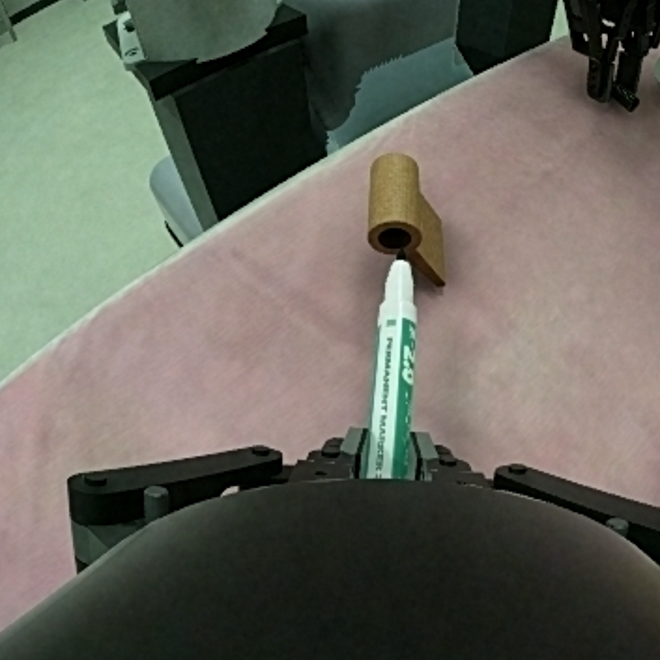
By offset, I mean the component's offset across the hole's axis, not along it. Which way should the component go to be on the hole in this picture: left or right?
left

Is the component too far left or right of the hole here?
right

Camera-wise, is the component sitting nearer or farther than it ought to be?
nearer

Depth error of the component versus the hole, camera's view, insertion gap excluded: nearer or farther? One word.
nearer

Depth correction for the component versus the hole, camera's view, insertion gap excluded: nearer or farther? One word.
farther

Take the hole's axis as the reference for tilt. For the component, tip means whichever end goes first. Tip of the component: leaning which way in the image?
Right
